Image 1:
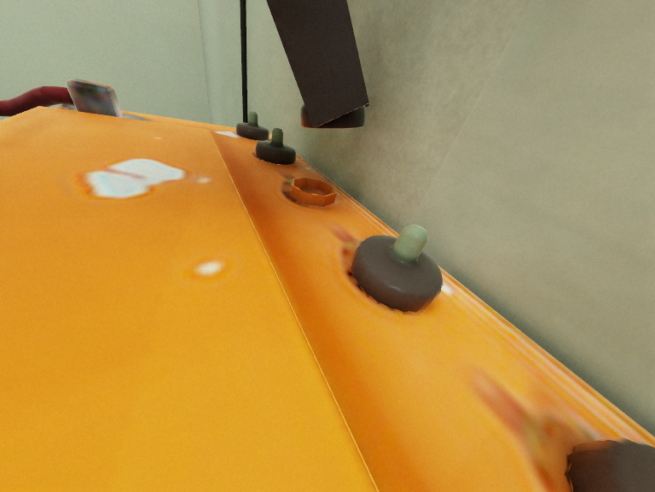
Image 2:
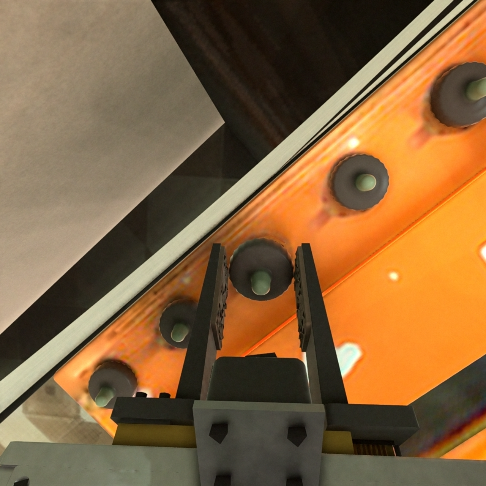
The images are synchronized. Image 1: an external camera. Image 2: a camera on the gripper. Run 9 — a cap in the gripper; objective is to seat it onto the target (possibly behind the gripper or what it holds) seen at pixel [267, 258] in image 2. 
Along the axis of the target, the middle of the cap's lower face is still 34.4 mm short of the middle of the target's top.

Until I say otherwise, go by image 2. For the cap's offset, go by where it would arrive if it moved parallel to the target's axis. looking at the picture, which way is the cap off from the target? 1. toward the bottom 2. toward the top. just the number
2
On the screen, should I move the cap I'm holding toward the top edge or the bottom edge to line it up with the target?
bottom
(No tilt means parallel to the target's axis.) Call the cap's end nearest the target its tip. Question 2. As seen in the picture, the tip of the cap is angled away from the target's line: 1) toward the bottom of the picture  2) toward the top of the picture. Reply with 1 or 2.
2
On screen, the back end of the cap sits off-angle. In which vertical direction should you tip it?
Up
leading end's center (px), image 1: [333, 126]
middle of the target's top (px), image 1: [314, 186]
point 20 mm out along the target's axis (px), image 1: [320, 153]
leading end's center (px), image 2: [261, 266]
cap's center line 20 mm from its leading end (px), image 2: [260, 285]
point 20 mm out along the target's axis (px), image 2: [268, 265]
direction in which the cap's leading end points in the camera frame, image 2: [0.06, -0.40, 0.91]
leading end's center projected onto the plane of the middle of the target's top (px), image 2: [261, 253]
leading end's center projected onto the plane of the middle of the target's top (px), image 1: [320, 185]
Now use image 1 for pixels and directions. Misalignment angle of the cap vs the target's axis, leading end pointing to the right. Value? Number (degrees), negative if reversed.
13.1
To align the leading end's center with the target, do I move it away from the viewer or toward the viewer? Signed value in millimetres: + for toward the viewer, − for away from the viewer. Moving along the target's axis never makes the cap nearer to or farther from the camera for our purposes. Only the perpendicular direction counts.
4
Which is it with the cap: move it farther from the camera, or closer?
Move it closer to the camera, 4 mm.
